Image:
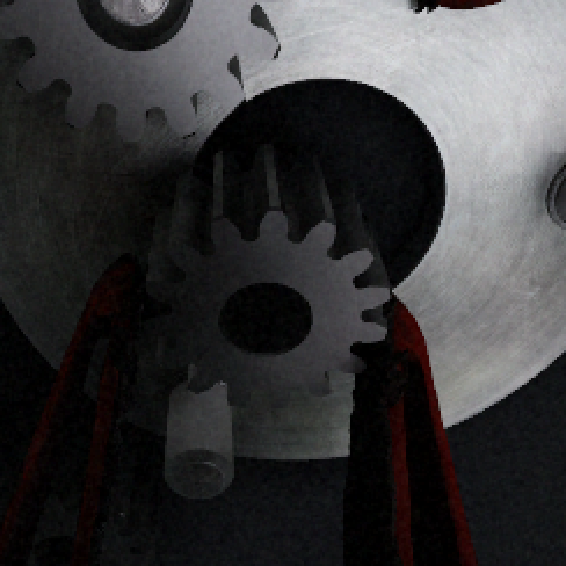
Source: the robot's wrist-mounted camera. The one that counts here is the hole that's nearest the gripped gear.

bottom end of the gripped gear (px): (259, 243)
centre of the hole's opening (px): (313, 211)
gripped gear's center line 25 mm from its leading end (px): (265, 319)
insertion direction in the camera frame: [0.01, -0.53, 0.85]
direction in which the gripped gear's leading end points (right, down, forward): [0.03, -0.58, 0.81]
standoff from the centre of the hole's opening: 2.8 mm
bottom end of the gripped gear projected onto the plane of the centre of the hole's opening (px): (258, 236)

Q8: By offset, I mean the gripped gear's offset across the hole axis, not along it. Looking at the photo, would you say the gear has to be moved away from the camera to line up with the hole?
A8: No

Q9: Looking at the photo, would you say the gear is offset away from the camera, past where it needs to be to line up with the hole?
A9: Yes

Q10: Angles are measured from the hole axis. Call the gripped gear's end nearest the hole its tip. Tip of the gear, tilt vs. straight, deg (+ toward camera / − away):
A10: 3°

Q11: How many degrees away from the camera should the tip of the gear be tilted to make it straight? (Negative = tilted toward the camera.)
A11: 3°
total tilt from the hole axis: 4°
